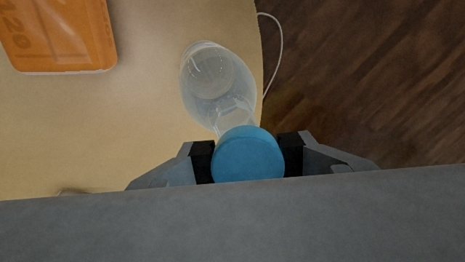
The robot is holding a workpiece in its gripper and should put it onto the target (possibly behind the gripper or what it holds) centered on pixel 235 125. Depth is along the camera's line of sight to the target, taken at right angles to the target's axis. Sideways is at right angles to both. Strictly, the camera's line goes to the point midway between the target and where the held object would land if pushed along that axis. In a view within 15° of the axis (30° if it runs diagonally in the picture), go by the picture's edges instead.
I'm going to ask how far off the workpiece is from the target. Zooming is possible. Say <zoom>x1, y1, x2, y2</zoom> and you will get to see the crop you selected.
<zoom>180, 50, 330, 200</zoom>
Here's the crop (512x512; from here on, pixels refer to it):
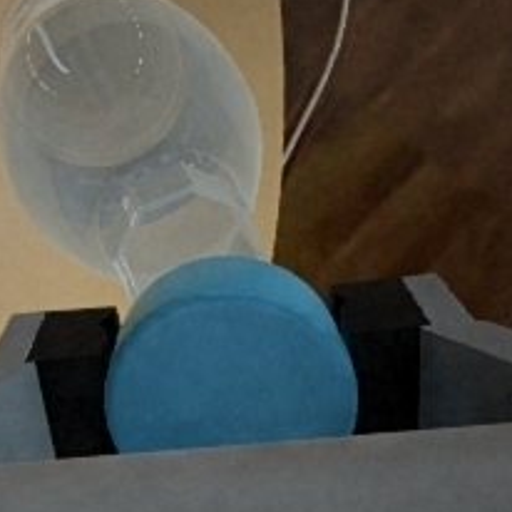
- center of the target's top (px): (190,258)
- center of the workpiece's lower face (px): (227,358)
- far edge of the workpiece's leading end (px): (268,448)
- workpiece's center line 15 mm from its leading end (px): (230,410)
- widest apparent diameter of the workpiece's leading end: 222 px
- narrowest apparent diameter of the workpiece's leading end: 202 px
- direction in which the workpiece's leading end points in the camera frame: [0.04, -0.31, 0.95]
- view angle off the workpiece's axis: 24°
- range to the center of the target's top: 12.1 cm
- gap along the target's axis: 24 mm
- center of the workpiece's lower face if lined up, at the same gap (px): (227,328)
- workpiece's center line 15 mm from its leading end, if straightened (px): (259,424)
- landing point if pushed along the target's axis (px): (190,284)

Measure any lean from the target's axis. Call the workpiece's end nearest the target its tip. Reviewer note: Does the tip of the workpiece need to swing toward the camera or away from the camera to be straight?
The tip needs to swing 13° toward the camera.

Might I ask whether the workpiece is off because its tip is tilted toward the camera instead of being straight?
No

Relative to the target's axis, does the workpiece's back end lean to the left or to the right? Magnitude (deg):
left, 9°

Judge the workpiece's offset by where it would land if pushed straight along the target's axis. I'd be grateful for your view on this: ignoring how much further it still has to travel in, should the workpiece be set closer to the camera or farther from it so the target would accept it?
closer

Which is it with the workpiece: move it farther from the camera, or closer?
Move it closer to the camera, 4 mm.
